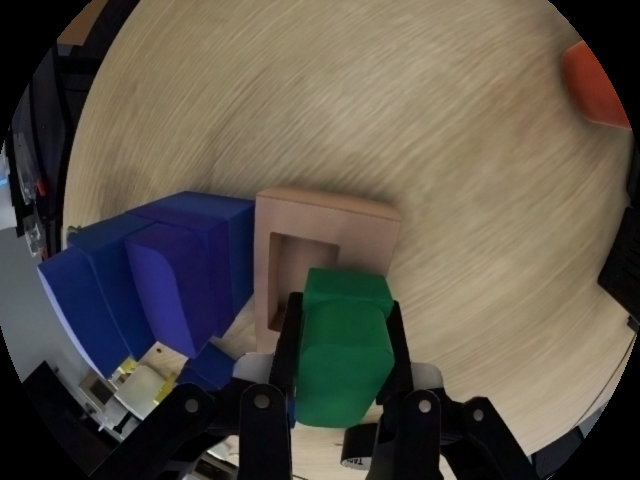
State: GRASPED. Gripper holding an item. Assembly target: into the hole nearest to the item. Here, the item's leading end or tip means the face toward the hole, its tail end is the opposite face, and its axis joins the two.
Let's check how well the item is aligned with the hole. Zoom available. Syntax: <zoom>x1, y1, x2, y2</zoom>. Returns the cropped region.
<zoom>180, 140, 470, 430</zoom>
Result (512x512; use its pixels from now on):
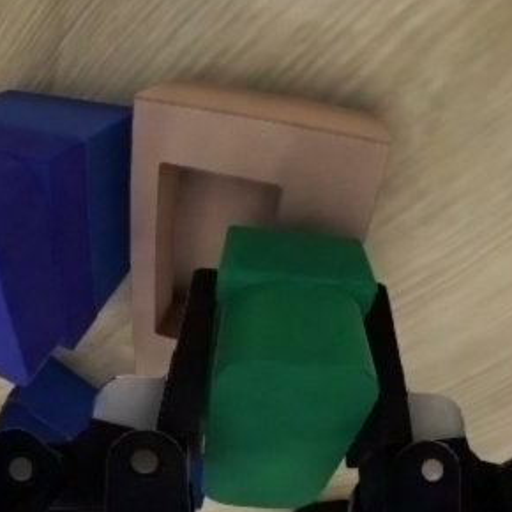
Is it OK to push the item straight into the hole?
Not yet. Tilt the item's tail end 7° to the left and 2° away from the viewer, pivoting on its leading end. Shift the item 2.31 cm to the left and 0.19 cm toward the viewer. Then slide it straight in.
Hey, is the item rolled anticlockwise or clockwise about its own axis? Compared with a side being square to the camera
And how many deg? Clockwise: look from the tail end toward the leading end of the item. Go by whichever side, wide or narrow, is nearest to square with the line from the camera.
9° clockwise
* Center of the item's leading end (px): [276, 331]
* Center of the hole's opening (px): [207, 273]
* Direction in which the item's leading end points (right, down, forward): [0.05, -0.36, 0.93]
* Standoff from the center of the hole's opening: 1.37 cm
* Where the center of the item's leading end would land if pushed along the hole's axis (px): [281, 300]
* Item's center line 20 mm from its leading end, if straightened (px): [265, 388]
